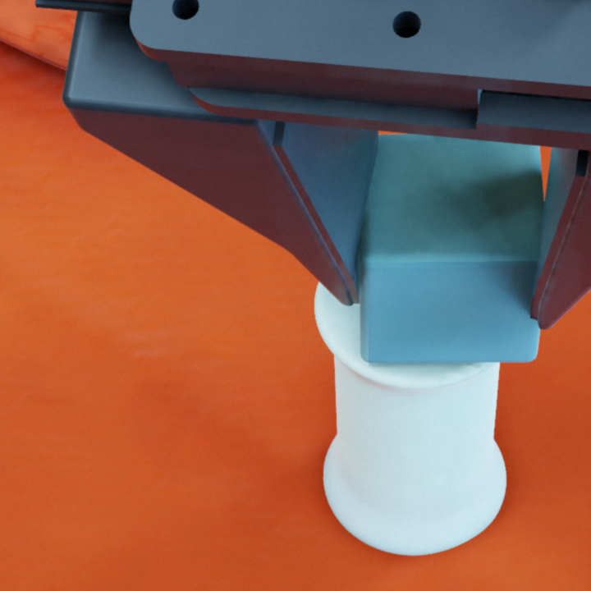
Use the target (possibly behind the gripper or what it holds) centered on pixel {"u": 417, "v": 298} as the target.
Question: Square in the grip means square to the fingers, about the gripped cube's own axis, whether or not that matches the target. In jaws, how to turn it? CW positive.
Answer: +9°

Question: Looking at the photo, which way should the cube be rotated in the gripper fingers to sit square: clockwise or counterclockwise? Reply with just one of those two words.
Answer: clockwise

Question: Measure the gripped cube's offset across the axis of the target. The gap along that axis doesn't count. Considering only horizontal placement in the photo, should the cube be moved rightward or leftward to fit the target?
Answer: It should be moved leftward.

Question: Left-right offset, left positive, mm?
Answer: -3.9 mm
